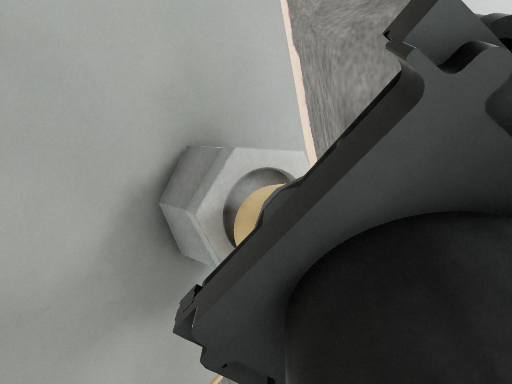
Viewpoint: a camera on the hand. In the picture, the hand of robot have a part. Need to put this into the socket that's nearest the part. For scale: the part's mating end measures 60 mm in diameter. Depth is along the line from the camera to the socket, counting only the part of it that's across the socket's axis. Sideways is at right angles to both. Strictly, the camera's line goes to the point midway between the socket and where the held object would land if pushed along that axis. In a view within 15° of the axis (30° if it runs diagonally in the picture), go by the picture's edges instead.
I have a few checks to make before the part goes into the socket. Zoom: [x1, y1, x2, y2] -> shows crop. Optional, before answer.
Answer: [210, 110, 420, 320]
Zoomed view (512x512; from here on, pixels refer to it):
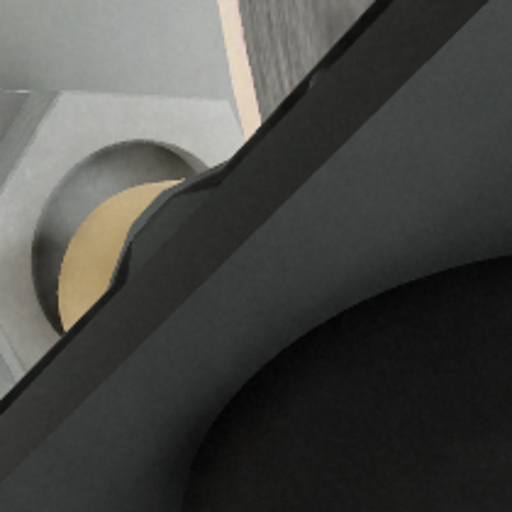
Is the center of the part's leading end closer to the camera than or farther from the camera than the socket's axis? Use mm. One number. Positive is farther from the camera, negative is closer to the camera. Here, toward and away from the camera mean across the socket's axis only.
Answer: 4
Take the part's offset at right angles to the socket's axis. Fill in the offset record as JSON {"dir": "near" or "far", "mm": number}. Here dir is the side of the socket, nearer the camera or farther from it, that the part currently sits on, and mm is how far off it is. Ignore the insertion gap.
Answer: {"dir": "far", "mm": 4}
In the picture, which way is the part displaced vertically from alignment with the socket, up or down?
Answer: Down
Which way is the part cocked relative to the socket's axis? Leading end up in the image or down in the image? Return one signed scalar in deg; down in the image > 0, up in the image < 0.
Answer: -1
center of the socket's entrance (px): [140, 254]
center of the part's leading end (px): [153, 285]
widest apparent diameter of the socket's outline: 229 px
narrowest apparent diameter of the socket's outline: 205 px
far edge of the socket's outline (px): [231, 289]
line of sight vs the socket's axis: 26°
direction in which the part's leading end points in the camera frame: [-0.38, -0.10, 0.92]
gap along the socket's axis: 6 mm
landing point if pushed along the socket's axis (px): [145, 281]
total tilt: 1°
